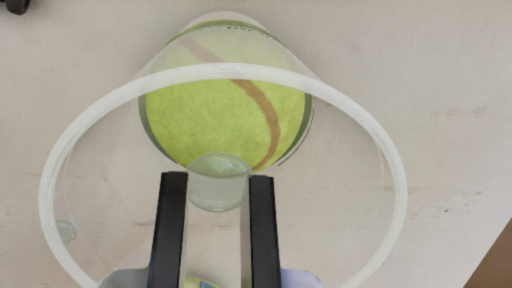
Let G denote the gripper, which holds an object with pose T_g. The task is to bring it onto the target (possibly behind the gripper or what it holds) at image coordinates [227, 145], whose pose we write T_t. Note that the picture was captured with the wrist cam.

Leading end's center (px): (218, 176)
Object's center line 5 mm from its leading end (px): (218, 188)
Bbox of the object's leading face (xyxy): [184, 149, 252, 201]
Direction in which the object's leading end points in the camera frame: [-0.08, -0.57, 0.82]
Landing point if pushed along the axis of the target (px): (218, 134)
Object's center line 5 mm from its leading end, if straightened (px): (218, 188)
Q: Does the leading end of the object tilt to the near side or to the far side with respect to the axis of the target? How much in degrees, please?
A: Far side, 1°
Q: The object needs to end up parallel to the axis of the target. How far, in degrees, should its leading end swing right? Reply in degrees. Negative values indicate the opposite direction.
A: 0
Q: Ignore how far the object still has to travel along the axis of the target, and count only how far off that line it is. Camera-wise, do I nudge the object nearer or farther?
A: farther
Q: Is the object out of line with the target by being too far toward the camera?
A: Yes
